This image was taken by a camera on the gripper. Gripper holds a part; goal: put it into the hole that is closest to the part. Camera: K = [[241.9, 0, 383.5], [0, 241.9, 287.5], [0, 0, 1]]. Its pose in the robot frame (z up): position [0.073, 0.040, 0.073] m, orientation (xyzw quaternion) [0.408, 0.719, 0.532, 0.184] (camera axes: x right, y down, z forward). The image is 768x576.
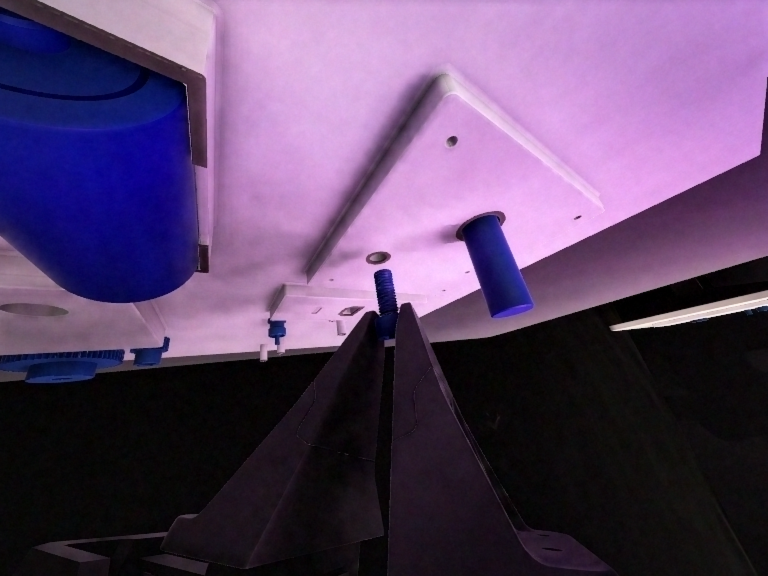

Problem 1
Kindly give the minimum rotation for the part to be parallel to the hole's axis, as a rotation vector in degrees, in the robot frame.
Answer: [0, -2, 0]

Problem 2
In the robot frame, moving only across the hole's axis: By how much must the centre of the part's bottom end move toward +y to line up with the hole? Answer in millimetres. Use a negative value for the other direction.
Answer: 5.7

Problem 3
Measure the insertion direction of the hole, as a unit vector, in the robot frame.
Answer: [0.00, 0.00, -1.00]

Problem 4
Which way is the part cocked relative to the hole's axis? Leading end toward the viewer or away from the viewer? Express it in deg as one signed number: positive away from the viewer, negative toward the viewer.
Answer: -1.4

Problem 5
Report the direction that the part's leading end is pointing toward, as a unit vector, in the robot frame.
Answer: [-0.03, -0.01, -1.00]

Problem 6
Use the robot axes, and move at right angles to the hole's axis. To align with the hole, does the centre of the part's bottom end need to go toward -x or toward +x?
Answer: +x

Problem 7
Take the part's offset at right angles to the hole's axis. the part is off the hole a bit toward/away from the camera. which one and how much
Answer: toward, 9.4 mm

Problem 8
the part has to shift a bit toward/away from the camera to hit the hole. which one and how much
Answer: away, 9.4 mm

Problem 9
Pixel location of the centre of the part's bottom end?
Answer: [382, 273]

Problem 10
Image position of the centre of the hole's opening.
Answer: [378, 258]

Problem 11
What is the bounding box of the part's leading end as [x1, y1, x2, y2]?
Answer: [373, 268, 391, 276]

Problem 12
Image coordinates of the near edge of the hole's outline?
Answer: [377, 253]

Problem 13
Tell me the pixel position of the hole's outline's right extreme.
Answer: [387, 256]

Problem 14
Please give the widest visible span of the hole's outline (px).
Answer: 18

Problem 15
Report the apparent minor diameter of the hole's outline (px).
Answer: 9

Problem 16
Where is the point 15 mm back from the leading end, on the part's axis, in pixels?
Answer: [388, 305]

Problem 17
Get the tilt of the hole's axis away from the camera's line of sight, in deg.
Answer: 61.4

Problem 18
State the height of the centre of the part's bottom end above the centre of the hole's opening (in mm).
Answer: 12.7

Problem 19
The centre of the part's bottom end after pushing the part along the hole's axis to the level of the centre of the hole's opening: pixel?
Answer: [378, 248]
